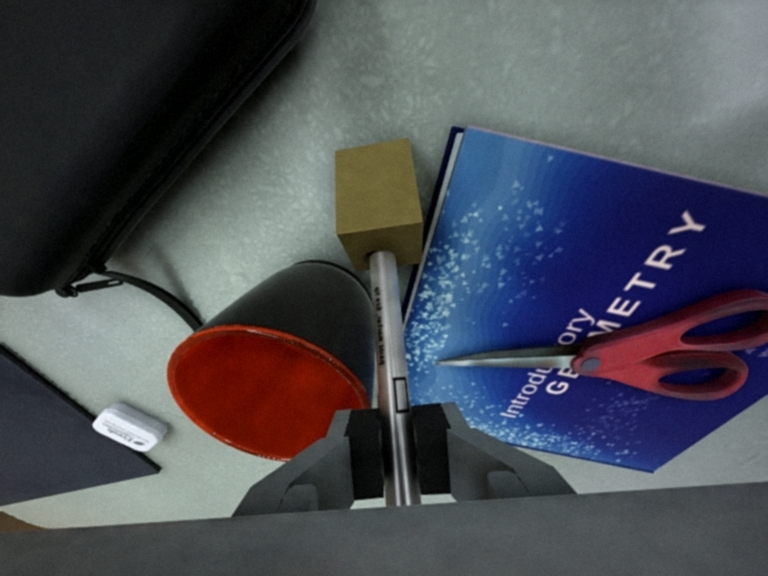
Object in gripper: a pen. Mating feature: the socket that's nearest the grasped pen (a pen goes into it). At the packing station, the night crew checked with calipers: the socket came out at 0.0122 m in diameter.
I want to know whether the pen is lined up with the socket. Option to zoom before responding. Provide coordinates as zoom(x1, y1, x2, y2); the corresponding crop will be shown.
zoom(320, 180, 470, 330)
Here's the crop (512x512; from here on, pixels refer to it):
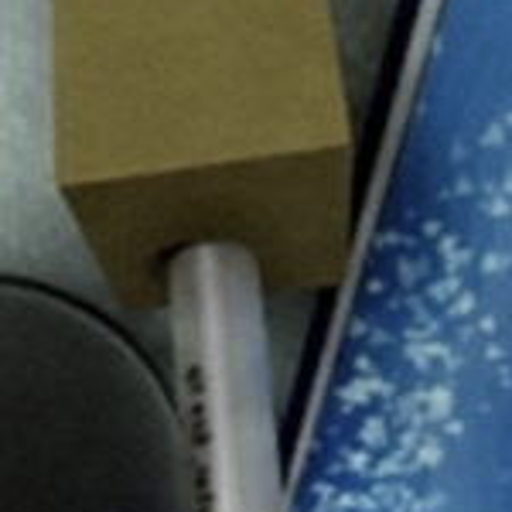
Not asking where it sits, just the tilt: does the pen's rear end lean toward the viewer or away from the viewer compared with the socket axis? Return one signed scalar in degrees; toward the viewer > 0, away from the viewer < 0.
0
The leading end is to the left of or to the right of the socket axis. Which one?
right
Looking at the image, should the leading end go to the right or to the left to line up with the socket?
left
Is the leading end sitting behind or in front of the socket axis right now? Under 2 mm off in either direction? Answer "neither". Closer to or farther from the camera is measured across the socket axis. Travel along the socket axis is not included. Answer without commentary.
in front
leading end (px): (212, 259)
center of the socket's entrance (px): (193, 265)
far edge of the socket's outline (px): (196, 287)
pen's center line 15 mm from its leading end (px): (222, 371)
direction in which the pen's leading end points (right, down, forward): [-0.08, -0.92, 0.39]
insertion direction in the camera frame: [-0.08, -0.92, 0.39]
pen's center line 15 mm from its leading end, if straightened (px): (222, 371)
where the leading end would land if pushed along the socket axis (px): (211, 242)
